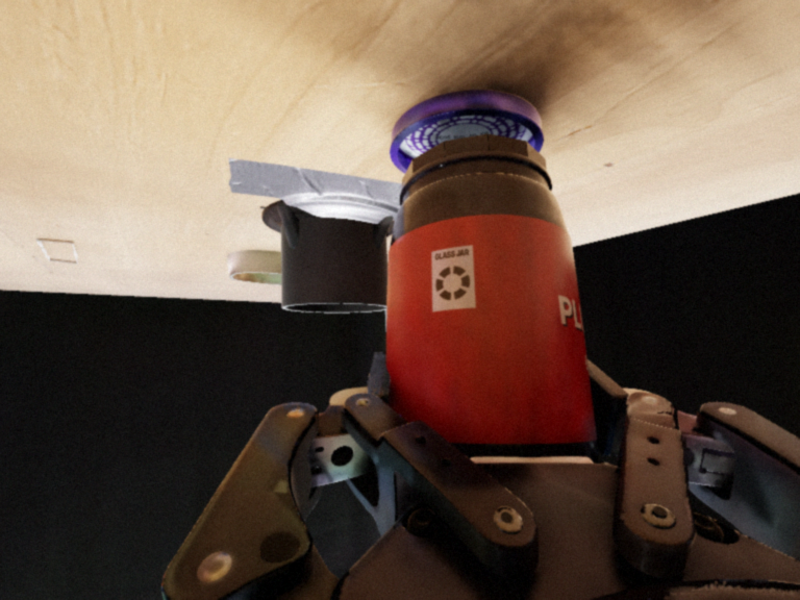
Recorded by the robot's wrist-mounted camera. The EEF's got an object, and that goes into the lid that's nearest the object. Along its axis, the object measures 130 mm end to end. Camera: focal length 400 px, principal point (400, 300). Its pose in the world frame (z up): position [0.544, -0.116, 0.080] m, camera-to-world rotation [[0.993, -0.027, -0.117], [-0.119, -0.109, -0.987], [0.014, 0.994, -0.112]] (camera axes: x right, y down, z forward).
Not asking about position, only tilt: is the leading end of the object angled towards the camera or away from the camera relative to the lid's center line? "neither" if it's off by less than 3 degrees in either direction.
Away
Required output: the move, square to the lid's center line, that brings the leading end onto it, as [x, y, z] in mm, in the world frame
[-2.6, -5.5, 0.0]
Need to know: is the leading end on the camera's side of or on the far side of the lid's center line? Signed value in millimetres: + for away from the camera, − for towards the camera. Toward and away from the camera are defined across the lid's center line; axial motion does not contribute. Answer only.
-5
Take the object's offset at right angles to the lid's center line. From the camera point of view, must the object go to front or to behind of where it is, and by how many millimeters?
To behind, 5 mm
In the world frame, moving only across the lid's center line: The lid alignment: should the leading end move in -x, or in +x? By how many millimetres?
-x, 3 mm
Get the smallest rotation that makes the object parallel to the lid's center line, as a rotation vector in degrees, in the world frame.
[9, 0, 0]
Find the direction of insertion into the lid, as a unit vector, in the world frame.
[0.00, 0.00, -1.00]
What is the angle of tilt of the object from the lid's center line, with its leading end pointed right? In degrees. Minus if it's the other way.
-1
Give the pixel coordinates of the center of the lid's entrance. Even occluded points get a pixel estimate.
(464, 153)
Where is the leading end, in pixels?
(471, 178)
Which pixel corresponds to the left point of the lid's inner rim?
(398, 159)
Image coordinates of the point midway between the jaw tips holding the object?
(470, 368)
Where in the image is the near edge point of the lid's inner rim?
(462, 115)
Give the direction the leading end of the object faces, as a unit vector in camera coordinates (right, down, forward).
[0.00, -0.96, 0.27]
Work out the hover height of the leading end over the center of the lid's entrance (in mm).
14 mm
